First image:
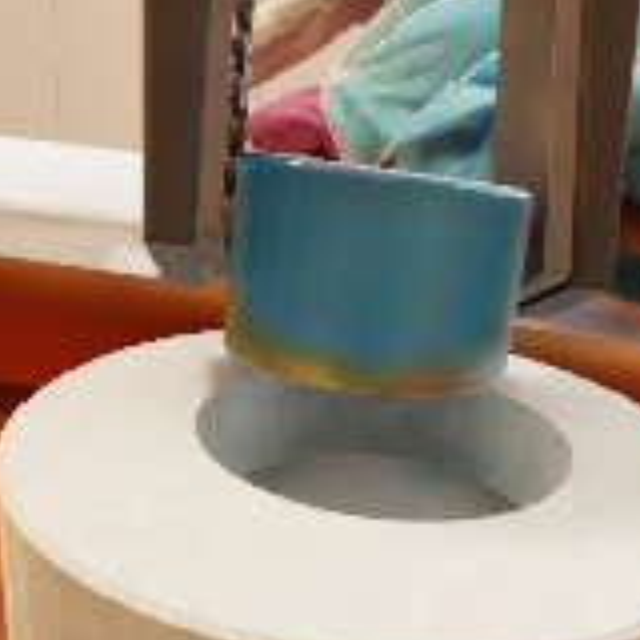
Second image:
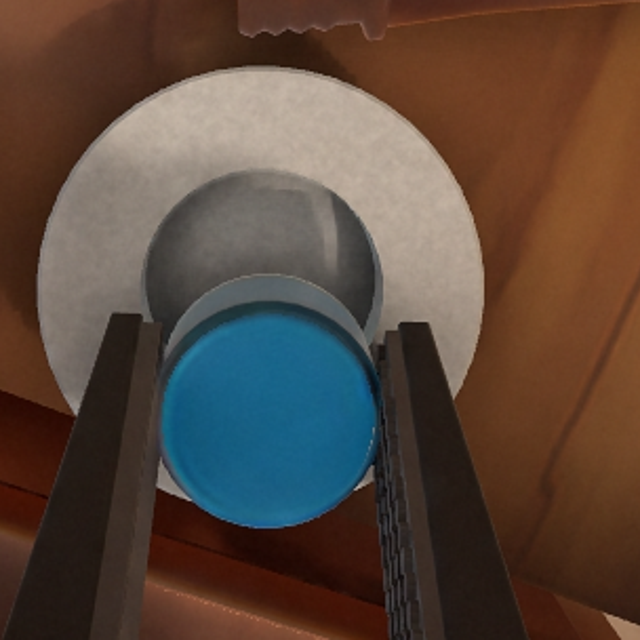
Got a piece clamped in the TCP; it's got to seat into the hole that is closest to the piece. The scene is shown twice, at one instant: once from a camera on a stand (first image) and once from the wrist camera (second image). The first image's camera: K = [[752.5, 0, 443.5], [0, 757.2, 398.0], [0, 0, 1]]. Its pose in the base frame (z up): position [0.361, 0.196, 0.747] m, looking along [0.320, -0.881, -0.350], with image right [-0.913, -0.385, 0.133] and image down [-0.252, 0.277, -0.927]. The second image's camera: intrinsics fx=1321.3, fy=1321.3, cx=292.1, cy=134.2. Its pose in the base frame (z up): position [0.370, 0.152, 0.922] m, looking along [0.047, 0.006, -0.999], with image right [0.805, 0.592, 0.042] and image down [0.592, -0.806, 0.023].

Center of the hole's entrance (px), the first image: [389, 425]
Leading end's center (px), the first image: [367, 354]
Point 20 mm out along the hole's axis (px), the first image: [412, 227]
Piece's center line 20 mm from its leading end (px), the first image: [387, 175]
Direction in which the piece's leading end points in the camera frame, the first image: [-0.13, 0.95, 0.28]
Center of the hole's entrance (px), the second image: [262, 290]
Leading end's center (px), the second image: [267, 377]
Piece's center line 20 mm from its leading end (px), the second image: [268, 417]
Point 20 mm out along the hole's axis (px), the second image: [264, 310]
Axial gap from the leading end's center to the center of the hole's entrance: 3.2 mm
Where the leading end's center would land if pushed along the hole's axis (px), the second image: [266, 372]
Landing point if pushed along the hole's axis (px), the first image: [364, 380]

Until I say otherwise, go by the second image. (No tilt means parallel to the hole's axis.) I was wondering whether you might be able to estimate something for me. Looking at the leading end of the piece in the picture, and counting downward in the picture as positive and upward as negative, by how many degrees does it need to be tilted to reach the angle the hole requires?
+4.0°

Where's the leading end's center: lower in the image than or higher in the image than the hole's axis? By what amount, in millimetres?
Lower, 12.8 mm

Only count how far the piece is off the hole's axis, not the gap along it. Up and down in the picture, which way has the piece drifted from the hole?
Down
